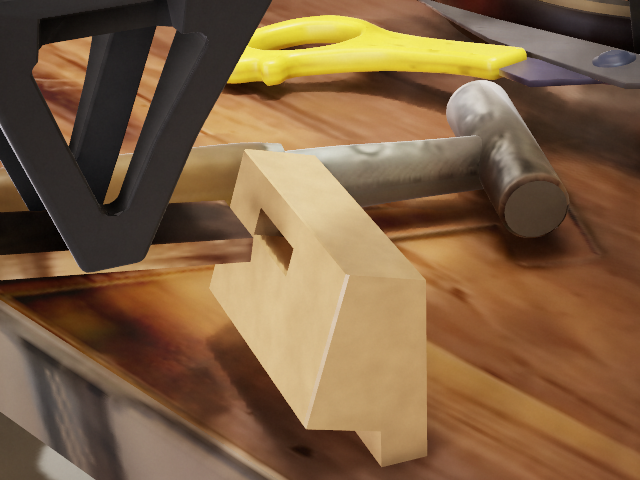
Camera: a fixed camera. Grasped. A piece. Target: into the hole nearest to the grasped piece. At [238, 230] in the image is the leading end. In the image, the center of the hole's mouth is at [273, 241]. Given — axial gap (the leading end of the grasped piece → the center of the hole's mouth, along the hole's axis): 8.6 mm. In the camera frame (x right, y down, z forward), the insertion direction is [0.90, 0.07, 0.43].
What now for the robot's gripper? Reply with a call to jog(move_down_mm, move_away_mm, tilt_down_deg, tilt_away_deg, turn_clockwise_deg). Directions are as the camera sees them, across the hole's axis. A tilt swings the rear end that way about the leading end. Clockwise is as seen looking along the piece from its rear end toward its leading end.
jog(1.9, -0.8, -7, -2, 1)
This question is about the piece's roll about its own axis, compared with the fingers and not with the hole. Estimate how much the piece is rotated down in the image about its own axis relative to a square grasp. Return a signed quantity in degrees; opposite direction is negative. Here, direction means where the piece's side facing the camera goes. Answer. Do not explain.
-1
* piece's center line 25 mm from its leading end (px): [135, 236]
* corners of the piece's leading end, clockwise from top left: [224, 200], [255, 237], [253, 261], [221, 223]
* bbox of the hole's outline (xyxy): [253, 207, 293, 276]
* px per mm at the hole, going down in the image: 4.3
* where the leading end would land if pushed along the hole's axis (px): [272, 233]
